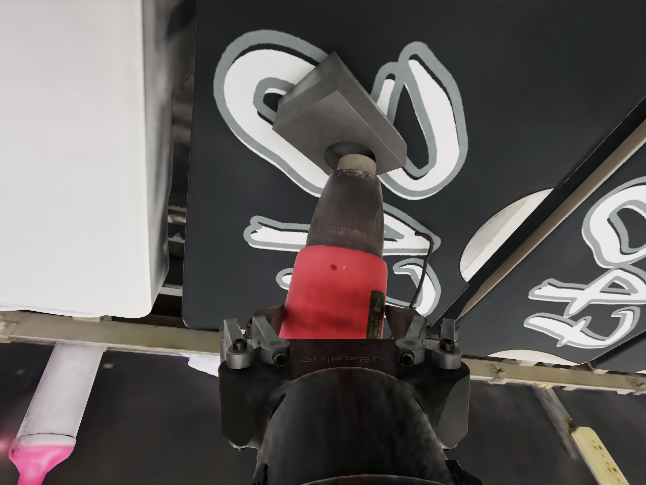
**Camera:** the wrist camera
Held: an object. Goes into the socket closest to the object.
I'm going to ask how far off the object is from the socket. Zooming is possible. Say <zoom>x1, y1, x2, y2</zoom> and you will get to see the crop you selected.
<zoom>230, 20, 500, 290</zoom>
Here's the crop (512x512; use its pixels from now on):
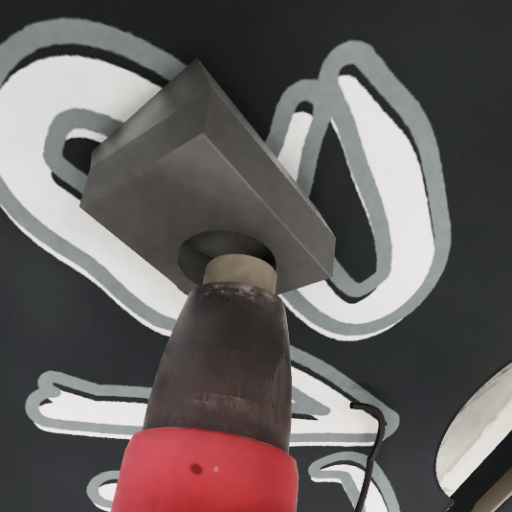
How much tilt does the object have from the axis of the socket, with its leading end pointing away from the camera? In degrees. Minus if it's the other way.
-7
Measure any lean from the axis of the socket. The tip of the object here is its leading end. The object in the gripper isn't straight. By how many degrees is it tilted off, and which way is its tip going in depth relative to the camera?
7°, tip toward the camera
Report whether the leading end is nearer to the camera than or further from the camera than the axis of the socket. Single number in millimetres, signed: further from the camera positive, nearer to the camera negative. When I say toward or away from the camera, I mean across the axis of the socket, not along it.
-9.1
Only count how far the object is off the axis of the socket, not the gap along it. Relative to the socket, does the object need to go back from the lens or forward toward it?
Back from the lens, 9.1 mm.
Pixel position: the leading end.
(241, 272)
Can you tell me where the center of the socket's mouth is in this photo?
(226, 264)
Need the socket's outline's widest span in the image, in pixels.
100
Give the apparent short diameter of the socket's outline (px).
63
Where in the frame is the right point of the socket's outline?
(275, 271)
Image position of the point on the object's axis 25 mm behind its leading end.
(233, 324)
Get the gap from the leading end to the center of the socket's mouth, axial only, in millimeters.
10.1
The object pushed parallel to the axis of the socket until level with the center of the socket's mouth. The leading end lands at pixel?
(244, 254)
